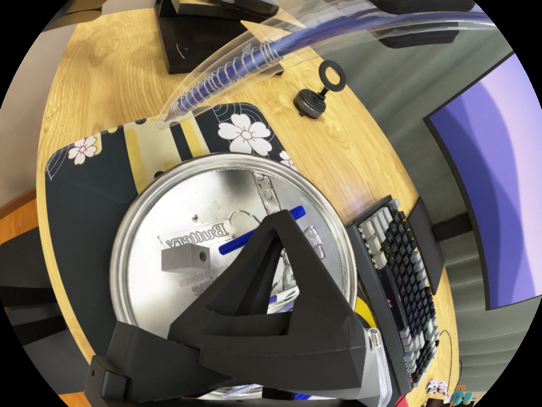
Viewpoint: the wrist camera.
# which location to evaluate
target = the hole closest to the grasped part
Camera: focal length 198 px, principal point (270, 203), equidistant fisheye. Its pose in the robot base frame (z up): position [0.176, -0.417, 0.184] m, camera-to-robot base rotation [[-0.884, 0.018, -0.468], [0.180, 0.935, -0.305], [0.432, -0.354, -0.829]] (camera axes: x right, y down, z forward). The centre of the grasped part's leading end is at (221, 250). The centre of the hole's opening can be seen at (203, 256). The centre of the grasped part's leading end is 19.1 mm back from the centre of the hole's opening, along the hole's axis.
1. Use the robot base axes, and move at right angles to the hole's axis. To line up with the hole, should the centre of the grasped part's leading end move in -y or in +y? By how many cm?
+y, 0.08 cm
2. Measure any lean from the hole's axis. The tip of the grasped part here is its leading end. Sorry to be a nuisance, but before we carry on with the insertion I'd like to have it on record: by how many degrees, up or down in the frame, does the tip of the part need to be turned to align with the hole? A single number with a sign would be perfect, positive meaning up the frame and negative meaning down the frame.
+12°
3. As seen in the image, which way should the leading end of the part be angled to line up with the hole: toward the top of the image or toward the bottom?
top
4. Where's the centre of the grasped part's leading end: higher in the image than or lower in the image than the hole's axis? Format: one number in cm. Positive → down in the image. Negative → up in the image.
-0.13
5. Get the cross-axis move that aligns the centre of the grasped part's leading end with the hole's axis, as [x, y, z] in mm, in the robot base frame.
[-2.7, 0.8, -2.3]
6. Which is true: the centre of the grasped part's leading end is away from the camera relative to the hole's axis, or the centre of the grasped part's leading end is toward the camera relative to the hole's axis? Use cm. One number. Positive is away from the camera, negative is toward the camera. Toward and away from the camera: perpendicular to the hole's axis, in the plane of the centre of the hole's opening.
-0.34
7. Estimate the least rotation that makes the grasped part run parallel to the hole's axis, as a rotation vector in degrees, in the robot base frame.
[-10, 3, -8]
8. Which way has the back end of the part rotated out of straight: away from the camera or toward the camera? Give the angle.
Away from the camera, 5°
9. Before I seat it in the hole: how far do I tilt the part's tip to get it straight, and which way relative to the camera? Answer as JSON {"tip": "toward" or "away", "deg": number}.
{"tip": "away", "deg": 5}
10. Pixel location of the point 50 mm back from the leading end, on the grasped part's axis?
(294, 214)
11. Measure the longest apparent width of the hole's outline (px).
10 px
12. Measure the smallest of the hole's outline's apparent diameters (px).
7 px
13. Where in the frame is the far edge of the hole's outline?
(206, 255)
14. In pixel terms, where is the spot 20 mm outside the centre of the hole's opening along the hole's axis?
(226, 252)
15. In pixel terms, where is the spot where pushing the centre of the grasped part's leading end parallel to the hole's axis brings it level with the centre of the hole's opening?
(199, 255)
